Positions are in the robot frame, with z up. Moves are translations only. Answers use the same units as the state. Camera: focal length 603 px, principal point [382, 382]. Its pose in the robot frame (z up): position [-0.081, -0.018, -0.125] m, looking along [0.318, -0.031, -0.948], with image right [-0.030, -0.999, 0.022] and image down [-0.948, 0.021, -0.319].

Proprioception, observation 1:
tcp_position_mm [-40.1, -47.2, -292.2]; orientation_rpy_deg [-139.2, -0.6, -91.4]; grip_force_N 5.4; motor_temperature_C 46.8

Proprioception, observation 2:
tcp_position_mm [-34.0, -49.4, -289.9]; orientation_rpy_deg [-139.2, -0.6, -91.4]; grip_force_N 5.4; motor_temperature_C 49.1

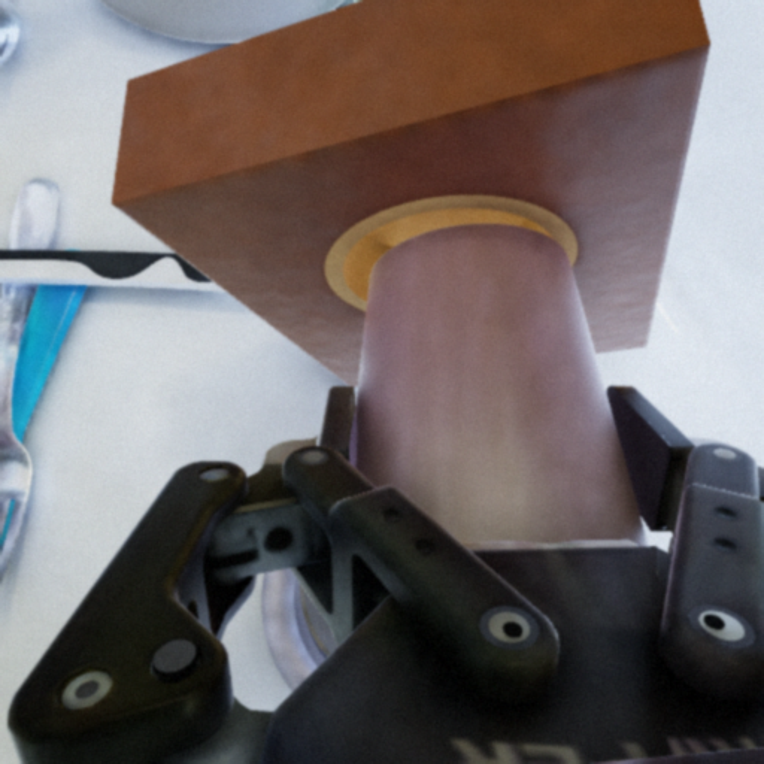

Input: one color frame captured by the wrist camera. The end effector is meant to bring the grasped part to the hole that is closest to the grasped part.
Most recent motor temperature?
49.1 C
